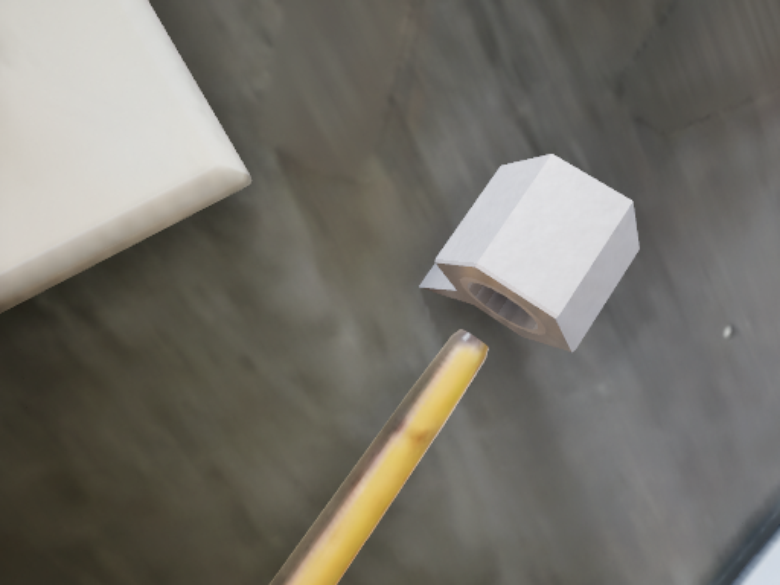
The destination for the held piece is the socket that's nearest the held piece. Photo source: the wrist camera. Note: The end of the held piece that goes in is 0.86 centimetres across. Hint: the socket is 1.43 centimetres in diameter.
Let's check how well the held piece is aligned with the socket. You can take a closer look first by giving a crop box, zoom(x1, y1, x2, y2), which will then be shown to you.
zoom(300, 230, 570, 500)
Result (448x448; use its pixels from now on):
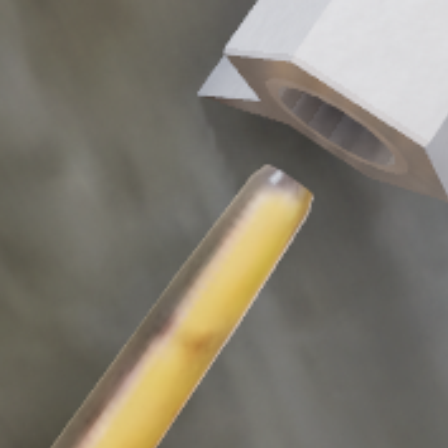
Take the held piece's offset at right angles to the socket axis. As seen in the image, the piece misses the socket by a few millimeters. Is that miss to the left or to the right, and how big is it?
To the left, 1 mm
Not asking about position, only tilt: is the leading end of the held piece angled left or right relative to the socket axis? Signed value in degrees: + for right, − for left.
1
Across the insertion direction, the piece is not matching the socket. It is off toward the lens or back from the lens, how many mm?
Back from the lens, 7 mm.
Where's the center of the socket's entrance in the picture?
x=334, y=126
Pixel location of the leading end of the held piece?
x=289, y=180
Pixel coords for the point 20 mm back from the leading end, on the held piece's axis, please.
x=187, y=327
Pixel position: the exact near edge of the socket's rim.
x=344, y=112
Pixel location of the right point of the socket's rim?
x=394, y=164
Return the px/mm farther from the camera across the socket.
2.2
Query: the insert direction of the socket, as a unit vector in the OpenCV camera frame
[0.57, -0.81, 0.13]
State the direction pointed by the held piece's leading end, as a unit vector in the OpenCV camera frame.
[0.58, -0.81, 0.10]
